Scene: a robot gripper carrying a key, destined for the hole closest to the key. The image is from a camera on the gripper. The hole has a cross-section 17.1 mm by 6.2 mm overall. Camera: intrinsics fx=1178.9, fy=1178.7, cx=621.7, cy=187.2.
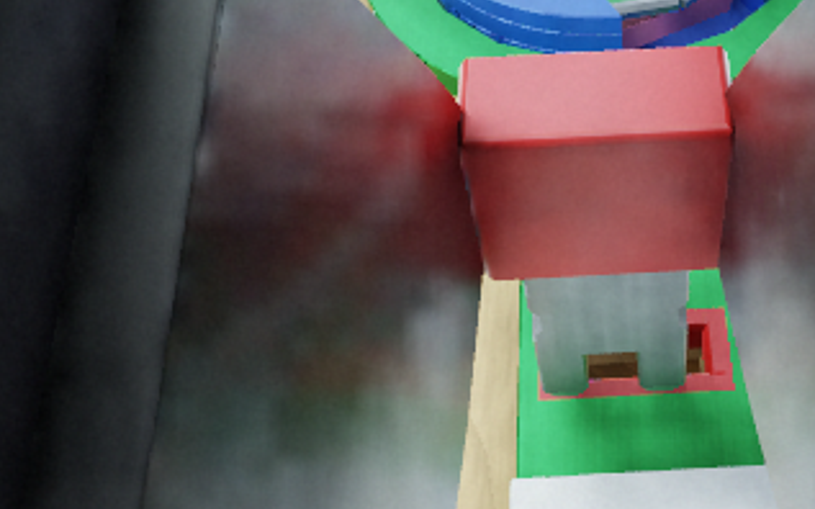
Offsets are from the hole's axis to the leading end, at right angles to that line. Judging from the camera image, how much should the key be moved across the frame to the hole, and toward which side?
2.6 mm toward the right
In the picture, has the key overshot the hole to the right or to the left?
It has overshot to the left.
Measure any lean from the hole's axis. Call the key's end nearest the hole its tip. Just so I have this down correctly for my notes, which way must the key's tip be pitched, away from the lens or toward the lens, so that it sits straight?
Toward
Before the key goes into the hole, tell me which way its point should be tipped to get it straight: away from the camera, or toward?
Toward
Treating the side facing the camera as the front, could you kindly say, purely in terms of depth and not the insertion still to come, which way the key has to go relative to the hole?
Toward the back
